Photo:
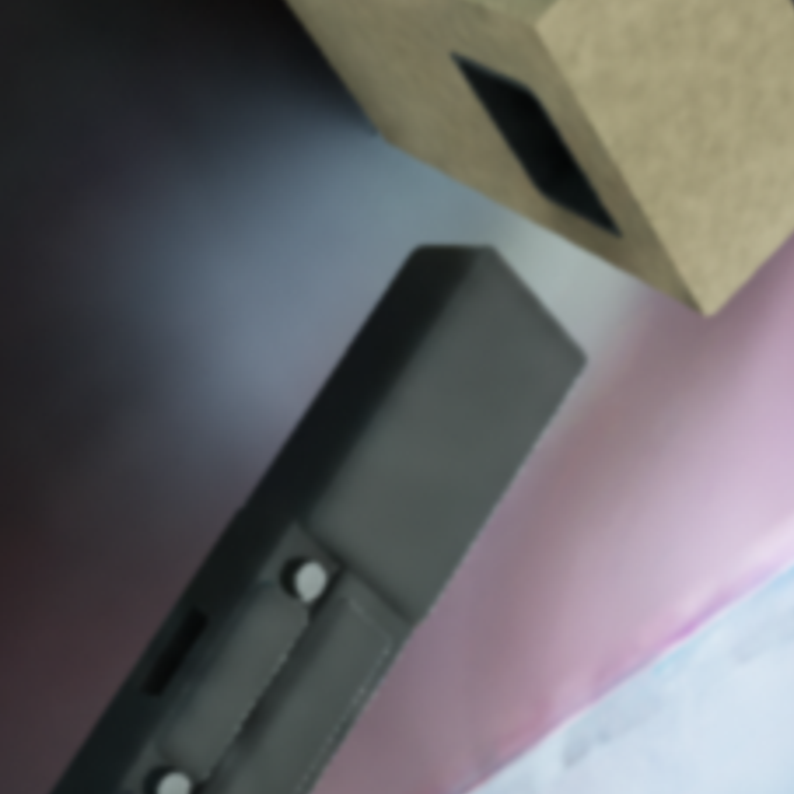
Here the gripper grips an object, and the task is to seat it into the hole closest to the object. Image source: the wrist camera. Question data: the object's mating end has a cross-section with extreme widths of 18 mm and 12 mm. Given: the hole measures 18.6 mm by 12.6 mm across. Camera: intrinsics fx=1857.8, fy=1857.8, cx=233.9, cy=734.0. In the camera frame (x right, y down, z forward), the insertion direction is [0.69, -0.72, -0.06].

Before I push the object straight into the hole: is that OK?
Not yet. Tilt the object's rear end 10.0° to the left and 12.6° away from the viewer, pivoting on its leading end. Twist it 10.1° clockwise, as seen from its rear end. Move the object 8.1 mm to the left and 4.0 mm toward the viewer. Then push it straight in.
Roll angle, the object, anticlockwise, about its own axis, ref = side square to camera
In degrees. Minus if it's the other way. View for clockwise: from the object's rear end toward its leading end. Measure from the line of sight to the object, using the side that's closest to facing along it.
-34.2
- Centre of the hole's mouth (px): [537, 145]
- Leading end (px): [506, 299]
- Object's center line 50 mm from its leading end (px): [232, 720]
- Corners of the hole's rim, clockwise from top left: [455, 58], [533, 94], [617, 231], [540, 191]
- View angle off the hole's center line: 74.7°
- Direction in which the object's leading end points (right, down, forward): [0.54, -0.83, 0.14]
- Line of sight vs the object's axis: 66.4°
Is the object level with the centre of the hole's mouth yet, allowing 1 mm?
No
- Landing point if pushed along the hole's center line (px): [588, 213]
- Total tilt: 16.0°
